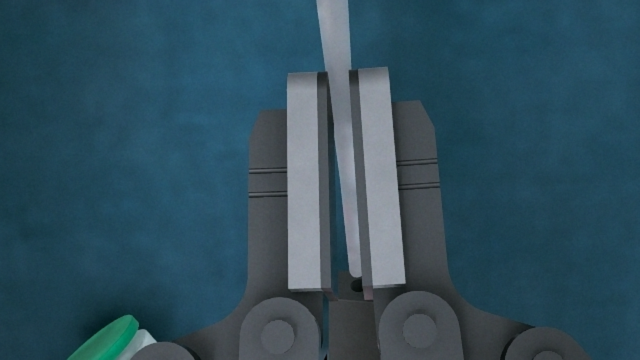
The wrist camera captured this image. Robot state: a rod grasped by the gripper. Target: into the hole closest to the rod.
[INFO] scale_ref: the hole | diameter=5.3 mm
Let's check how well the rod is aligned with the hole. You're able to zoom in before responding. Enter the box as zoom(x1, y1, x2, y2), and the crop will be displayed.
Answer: zoom(280, 180, 440, 340)
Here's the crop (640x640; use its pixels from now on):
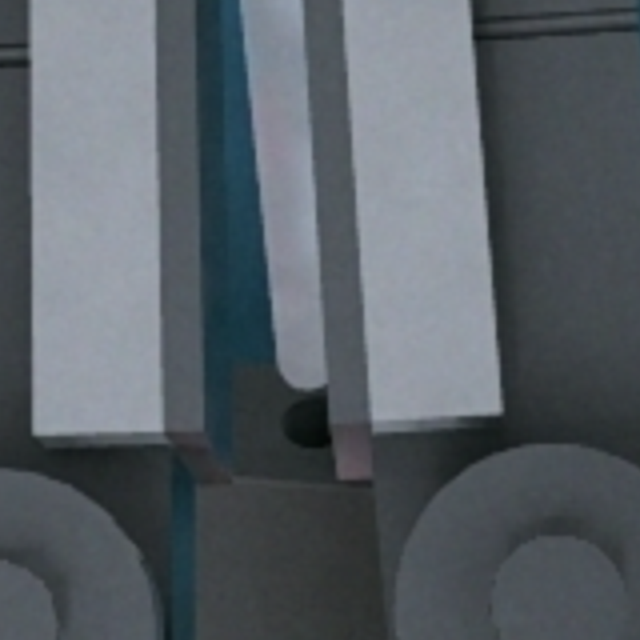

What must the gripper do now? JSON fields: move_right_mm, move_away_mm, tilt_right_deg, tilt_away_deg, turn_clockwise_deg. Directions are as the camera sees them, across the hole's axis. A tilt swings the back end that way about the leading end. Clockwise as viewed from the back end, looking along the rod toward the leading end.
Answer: {"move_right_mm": 0.2, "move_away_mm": 0.4, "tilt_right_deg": 0, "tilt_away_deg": 24, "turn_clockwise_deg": 0}
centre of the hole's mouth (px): [315, 422]
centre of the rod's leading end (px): [307, 365]
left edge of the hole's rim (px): [280, 425]
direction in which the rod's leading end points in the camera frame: [0.08, 0.46, 0.88]
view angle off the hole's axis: 43°
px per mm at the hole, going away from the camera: 9.7

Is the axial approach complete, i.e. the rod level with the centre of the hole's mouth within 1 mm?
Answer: no
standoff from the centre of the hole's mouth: 7 mm
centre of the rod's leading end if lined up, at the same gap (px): [309, 360]
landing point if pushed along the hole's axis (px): [313, 426]
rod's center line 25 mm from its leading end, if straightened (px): [284, 112]
